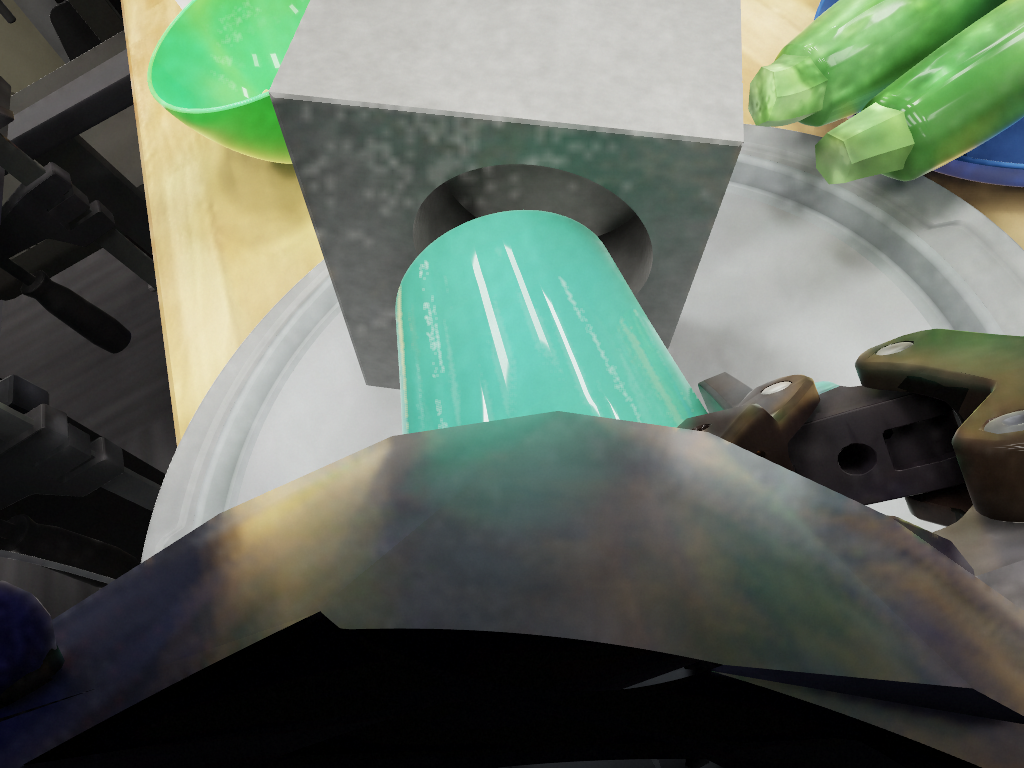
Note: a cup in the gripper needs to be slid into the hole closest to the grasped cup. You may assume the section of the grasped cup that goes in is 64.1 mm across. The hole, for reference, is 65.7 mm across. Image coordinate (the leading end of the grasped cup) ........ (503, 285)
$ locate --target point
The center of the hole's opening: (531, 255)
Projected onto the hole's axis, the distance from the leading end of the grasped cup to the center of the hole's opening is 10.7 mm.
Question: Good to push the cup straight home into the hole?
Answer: Not yet. Tilt the cup's rear end 20° left and 8° to the far side, pivoting on its leading end. Shift the cup 6 mm right and 1 mm to the near side. Then slide it straight in.
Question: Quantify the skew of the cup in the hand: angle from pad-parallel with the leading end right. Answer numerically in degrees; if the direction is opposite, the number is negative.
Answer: +1
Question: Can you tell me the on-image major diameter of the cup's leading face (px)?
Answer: 206
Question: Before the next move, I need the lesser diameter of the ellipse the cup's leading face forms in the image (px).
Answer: 137
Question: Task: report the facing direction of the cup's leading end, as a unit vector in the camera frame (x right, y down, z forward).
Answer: [-0.22, -0.80, 0.56]
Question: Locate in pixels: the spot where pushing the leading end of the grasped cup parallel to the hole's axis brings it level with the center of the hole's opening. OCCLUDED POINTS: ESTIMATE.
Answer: (508, 255)
